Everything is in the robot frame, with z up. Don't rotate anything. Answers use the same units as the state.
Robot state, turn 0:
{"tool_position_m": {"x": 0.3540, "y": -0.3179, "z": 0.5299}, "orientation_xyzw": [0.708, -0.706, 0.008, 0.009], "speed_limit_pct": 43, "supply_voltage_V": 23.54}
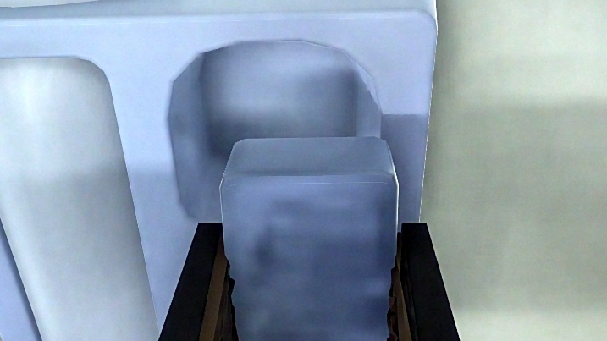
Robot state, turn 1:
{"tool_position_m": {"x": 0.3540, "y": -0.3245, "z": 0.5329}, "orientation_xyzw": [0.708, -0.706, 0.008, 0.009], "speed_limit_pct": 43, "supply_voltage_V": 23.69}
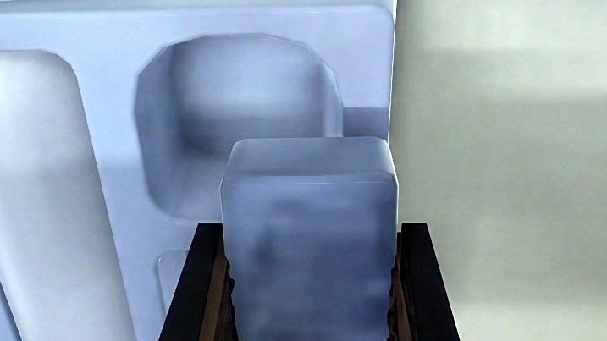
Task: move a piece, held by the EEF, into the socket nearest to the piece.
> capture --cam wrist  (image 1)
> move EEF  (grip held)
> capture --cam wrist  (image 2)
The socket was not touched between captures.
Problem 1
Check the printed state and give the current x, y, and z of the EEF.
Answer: {"x": 0.3540, "y": -0.3245, "z": 0.5329}
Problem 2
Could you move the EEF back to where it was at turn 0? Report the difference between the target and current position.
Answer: {"x": 0.0000, "y": 0.0066, "z": -0.0030}
